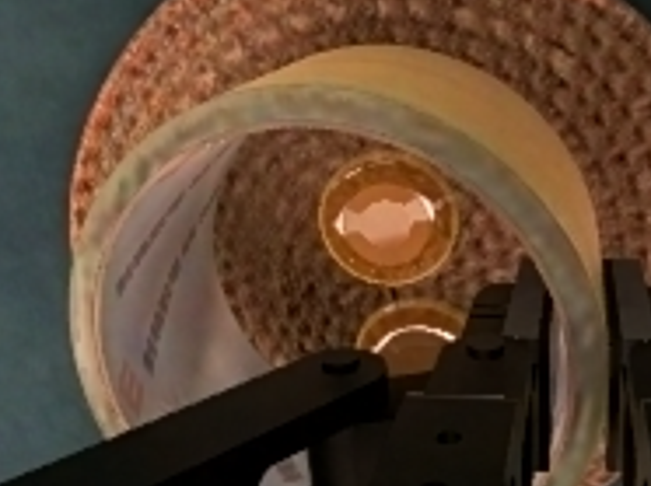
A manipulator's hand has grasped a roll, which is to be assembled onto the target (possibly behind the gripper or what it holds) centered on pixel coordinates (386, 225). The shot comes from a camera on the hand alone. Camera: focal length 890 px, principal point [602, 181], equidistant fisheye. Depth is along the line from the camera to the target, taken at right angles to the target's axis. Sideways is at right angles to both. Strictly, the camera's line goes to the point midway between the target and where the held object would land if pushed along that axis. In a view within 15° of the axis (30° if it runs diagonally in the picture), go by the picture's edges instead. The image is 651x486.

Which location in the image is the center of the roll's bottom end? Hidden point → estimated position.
[385, 259]
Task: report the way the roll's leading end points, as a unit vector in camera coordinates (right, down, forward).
[-0.03, -0.26, 0.97]
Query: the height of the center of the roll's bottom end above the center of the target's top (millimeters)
5.0 mm
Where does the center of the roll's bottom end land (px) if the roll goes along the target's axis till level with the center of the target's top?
[388, 250]
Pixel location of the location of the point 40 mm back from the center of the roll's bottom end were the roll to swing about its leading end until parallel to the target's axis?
[357, 350]
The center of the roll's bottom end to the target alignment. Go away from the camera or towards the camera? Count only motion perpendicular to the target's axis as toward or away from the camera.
towards
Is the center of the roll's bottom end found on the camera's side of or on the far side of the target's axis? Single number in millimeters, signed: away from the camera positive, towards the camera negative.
5.3
